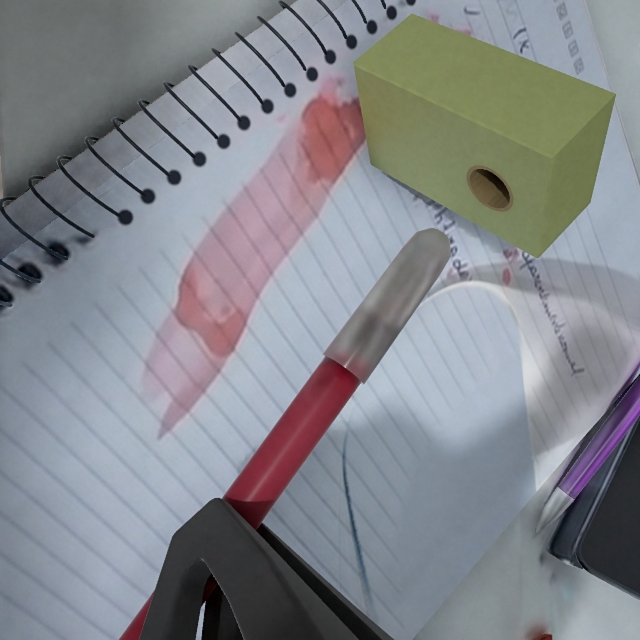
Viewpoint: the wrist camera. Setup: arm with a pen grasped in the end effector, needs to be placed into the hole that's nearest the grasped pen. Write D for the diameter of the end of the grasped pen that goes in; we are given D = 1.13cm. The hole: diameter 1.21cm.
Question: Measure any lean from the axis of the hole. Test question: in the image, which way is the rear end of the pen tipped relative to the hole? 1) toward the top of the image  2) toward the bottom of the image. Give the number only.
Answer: 2
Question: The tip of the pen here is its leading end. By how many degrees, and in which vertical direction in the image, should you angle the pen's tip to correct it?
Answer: 9° down
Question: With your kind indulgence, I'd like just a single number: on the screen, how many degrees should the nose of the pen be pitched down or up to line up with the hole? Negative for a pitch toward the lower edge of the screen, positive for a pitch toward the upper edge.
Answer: -9°
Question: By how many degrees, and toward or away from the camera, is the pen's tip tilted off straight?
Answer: 7 degrees, toward the camera.
